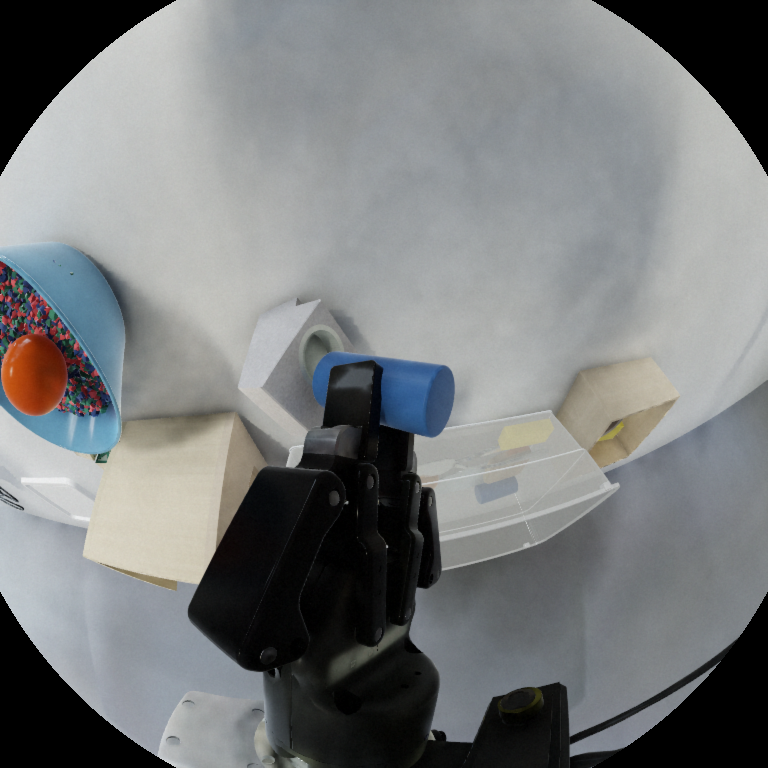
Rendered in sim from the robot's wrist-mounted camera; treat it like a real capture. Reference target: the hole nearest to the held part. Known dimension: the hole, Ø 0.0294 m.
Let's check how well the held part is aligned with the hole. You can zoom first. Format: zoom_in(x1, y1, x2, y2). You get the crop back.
zoom_in(250, 260, 470, 480)
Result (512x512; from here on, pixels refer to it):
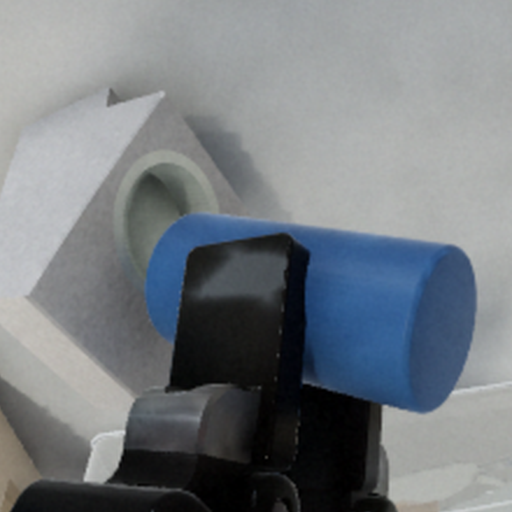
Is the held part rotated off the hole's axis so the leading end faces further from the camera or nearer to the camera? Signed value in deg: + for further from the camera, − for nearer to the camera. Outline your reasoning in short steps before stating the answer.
If it were straight, the held part would be seen about 48° from end-on
It's seen about 47° from end-on
Its back end leans 48 - 47 = 1° nearer to the camera, so its leading end points further from the camera
Answer: +1
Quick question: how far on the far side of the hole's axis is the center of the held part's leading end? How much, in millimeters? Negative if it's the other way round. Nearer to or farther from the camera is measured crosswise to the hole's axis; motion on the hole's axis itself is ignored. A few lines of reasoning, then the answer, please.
Leading end at (192, 279), hole at (171, 227)
Gap along the axis ≈ 9.4 mm
Pushed straight in, it lands at (161, 280)
Its miss has a component of 13.7 px nearer to the camera
Scale that way ≈ 3.13 px/mm
Offset = 13.7 / 3.13 = 4.4 mm
Answer: -4.4
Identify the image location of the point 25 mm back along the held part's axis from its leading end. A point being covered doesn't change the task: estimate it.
(287, 299)
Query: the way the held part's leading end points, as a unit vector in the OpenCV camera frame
[-0.82, -0.15, 0.55]
